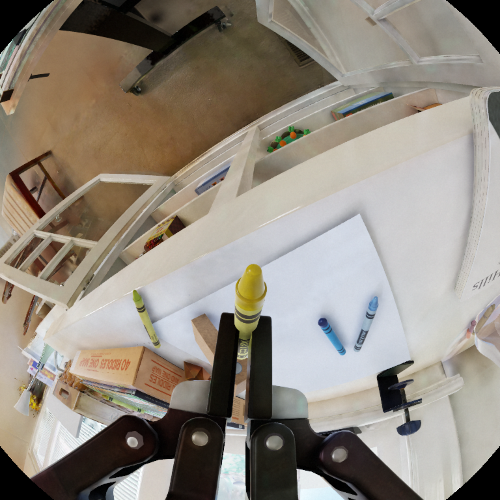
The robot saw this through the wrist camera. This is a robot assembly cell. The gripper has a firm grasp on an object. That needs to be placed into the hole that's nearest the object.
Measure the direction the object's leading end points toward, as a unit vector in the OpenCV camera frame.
[-0.07, 0.62, 0.78]
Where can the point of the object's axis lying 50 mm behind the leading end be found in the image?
[245, 328]
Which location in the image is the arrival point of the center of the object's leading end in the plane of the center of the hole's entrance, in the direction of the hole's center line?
[238, 368]
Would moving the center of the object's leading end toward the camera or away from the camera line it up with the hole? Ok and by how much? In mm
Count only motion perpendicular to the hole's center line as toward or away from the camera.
Away, 0.2 mm
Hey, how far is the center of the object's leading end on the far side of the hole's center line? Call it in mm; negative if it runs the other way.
-0.2
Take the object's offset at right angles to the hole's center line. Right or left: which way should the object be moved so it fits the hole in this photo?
left
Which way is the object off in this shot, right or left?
It's off to the right.
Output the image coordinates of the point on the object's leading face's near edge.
[240, 359]
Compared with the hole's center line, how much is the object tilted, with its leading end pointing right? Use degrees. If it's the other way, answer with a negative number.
0
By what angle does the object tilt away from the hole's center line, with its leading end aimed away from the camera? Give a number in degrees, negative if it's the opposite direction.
13
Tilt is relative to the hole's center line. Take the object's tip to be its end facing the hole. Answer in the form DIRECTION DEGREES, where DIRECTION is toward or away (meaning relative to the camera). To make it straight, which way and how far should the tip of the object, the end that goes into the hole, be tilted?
toward 13
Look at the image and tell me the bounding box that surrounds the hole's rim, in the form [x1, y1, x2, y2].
[228, 362, 241, 373]
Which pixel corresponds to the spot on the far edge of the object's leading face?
[242, 346]
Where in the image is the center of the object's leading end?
[241, 353]
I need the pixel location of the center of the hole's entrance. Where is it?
[235, 368]
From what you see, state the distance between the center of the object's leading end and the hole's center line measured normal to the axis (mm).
2.4 mm
